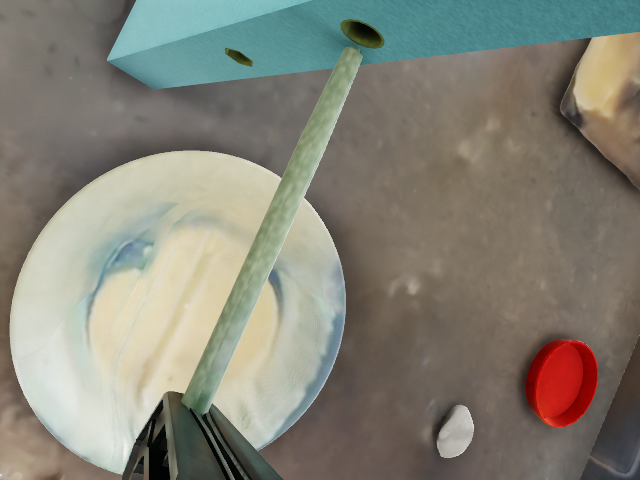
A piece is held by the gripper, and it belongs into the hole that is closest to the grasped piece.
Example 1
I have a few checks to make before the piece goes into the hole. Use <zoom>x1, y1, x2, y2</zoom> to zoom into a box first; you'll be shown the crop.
<zoom>250, 0, 470, 220</zoom>
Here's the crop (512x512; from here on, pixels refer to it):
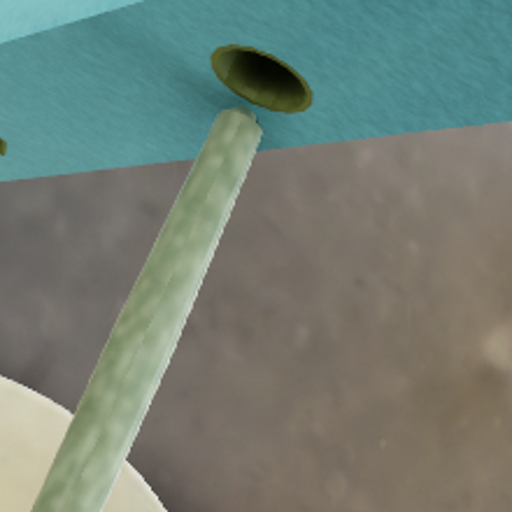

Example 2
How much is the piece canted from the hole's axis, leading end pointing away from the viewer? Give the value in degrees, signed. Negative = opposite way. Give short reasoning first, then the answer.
If it were straight, the piece would be seen about 66° from end-on
It's seen about 66° from end-on
Its rear end leans 66 - 66 = 0°
Answer: 0

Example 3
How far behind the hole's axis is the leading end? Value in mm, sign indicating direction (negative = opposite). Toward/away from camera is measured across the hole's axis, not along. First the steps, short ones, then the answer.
Leading end at (245, 113), hole at (261, 80)
Gap along the axis ≈ 0.3 mm
Pushed straight in, it lands at (246, 110)
Its miss has a component of 34.1 px away from the viewer
Scale that way ≈ 5.68 px/mm
Offset = 34.1 / 5.68 = 6.0 mm
Answer: +6.0

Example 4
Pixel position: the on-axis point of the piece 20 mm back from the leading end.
(146, 332)

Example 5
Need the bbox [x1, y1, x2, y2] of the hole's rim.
[216, 49, 306, 109]

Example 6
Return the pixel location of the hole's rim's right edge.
(305, 101)

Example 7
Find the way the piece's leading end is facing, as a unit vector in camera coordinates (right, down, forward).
[0.40, -0.91, 0.08]

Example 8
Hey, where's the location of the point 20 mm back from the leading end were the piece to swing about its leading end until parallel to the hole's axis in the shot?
(146, 331)

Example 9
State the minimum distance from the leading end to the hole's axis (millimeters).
6.0
